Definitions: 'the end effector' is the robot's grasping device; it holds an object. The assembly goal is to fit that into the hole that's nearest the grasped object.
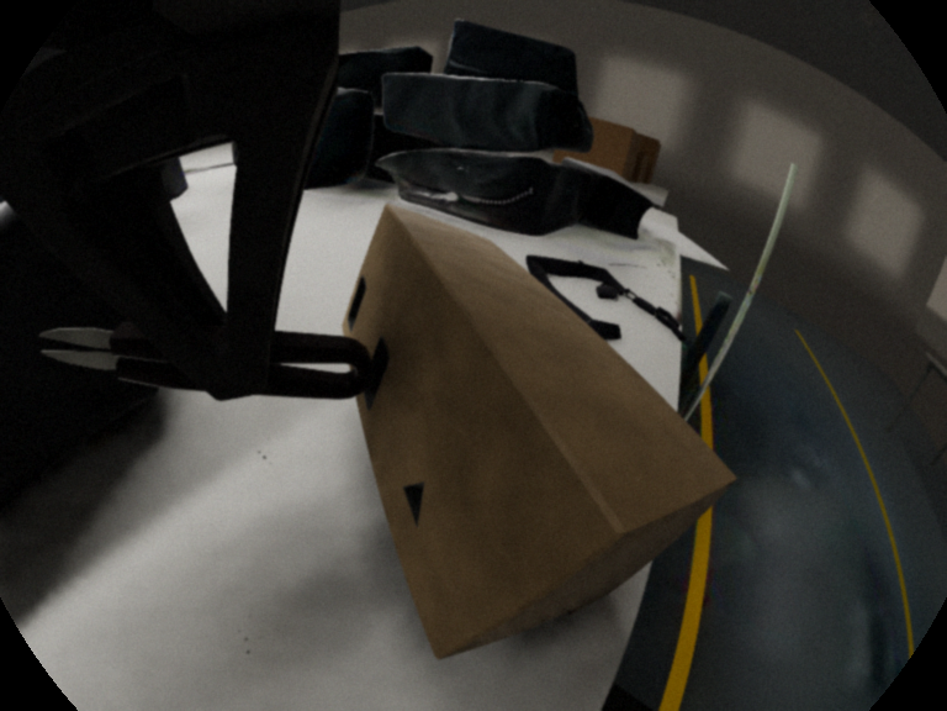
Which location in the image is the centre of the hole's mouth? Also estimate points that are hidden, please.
(374, 373)
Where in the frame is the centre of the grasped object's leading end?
(372, 370)
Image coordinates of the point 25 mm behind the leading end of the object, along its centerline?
(280, 364)
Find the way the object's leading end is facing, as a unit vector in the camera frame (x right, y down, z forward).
[0.90, 0.07, 0.43]
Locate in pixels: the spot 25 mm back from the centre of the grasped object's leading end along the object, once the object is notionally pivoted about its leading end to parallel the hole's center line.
(280, 357)
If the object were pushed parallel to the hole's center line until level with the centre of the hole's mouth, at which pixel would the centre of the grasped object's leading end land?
(378, 371)
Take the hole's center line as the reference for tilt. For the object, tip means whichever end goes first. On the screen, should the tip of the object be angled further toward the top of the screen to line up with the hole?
No
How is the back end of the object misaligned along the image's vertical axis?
Tilted down
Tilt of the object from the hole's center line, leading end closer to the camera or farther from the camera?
Closer
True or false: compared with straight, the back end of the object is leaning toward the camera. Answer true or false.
false
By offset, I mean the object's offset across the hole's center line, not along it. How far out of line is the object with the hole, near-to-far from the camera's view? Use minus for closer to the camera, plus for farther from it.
-3 mm
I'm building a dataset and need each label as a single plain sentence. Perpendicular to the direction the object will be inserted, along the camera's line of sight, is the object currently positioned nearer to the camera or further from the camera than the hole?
It is positioned nearer to the camera.
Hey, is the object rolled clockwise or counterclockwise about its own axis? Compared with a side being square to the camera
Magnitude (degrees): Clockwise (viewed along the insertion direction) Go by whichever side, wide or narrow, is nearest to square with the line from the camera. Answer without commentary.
36 degrees clockwise
